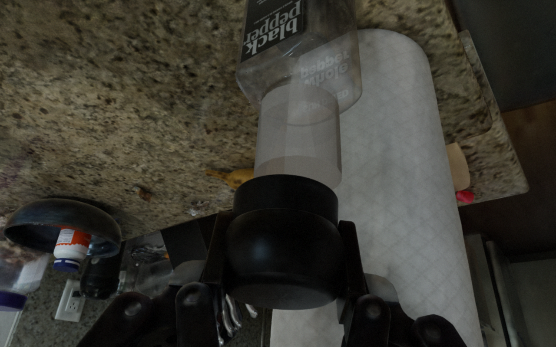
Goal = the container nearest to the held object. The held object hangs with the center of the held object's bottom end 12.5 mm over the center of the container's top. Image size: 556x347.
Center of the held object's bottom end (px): (285, 202)
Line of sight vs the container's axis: 62°
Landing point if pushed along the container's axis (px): (286, 178)
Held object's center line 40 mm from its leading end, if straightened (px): (282, 292)
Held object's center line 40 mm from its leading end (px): (280, 290)
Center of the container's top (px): (297, 178)
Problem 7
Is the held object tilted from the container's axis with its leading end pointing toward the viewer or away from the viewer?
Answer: Away
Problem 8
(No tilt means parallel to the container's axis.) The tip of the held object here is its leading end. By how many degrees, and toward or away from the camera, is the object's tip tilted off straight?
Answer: 4 degrees, away from the camera.
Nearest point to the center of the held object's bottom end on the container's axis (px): (296, 202)
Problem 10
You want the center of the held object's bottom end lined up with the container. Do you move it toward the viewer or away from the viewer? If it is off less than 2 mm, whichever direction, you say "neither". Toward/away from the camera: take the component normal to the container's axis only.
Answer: neither
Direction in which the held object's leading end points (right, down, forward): [0.07, -0.84, 0.55]
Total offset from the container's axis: 5.1 mm
